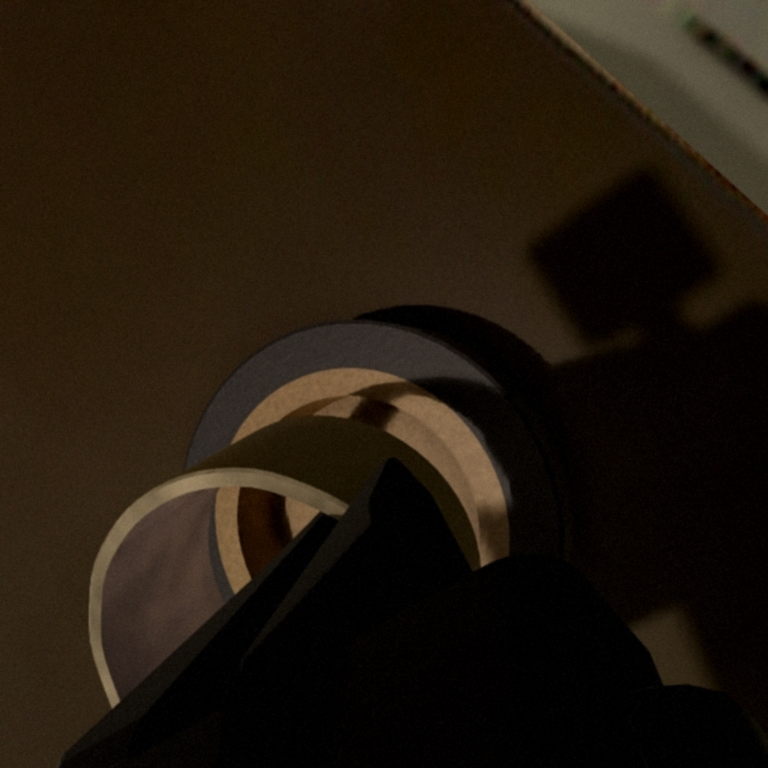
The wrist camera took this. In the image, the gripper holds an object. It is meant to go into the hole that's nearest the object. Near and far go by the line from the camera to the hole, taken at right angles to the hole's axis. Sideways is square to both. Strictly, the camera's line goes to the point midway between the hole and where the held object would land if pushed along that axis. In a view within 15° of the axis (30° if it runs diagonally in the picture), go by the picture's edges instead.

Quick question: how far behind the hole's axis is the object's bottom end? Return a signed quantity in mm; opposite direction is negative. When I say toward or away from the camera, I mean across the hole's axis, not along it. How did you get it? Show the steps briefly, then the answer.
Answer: Leading end at (330, 561), hole at (349, 527)
Gap along the axis ≈ 33.7 mm
Pushed straight in, it lands at (374, 532)
Its miss has a component of 19.0 px toward the viewer
Scale that way ≈ 2.73 px/mm
Offset = 19.0 / 2.73 = 7.0 mm
Answer: -7.0

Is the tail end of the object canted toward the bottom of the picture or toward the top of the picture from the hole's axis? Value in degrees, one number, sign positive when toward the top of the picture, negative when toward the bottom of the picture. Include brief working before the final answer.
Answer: Leading end at (330, 561)
10 mm back along its center line: (318, 577)
If it were straight, that would be at (314, 571)
The difference has a component of 7.0 px toward the bottom of the picture
At about 3.83 px/mm, that's 7.0 / 3.83 = 1.8 mm
Its tail end leans asin(1.8 / 10) = 10° that way, so its leading end points toward the top of the picture
Answer: -10

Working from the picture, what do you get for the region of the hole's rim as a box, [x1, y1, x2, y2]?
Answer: [237, 396, 479, 658]

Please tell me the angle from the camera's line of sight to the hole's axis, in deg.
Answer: 27
